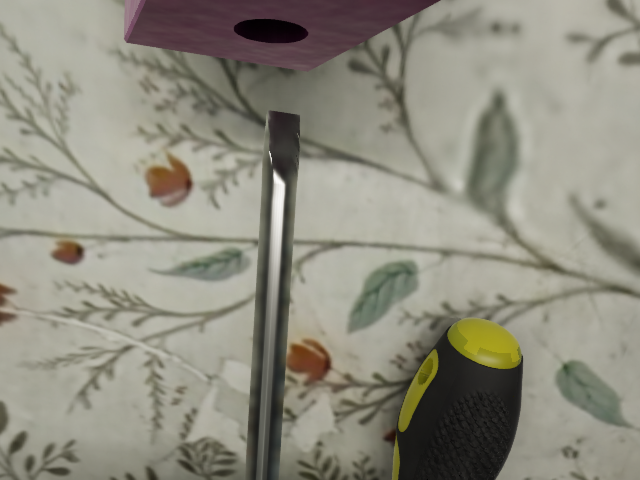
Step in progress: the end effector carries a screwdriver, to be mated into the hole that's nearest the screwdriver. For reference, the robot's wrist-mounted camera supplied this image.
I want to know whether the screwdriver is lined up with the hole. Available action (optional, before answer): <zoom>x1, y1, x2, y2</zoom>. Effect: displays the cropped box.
<zoom>110, 0, 490, 380</zoom>
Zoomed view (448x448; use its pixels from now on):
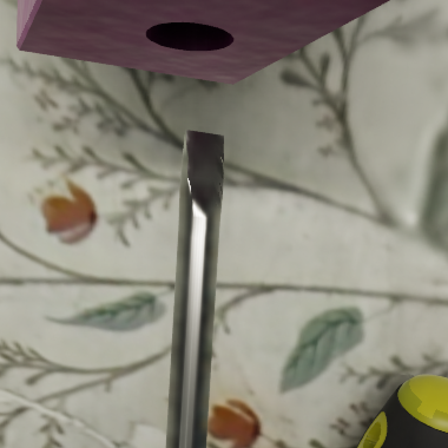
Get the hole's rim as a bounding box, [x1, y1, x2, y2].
[145, 22, 233, 51]
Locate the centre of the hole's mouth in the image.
x=189, y=37
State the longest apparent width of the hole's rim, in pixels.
88
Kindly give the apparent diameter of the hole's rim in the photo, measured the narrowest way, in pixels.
28
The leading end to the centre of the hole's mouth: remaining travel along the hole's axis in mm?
12 mm
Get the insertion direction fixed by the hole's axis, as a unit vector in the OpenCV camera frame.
[0.04, -1.00, -0.03]
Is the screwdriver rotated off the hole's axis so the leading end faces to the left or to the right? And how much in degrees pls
1 degree right
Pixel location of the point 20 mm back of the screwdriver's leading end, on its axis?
x=194, y=304
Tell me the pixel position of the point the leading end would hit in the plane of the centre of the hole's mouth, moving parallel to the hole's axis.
x=208, y=32
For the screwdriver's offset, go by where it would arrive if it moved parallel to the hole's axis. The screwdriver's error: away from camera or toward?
Toward the camera.
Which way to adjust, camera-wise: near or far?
Far.
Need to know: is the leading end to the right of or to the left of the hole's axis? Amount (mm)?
2 mm right
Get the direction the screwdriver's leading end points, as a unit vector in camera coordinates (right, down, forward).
[0.06, -1.00, -0.02]
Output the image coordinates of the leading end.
x=204, y=133
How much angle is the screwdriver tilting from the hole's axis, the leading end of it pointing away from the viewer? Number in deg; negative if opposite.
1
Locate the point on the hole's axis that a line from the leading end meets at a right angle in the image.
x=186, y=135
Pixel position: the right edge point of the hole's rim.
x=233, y=40
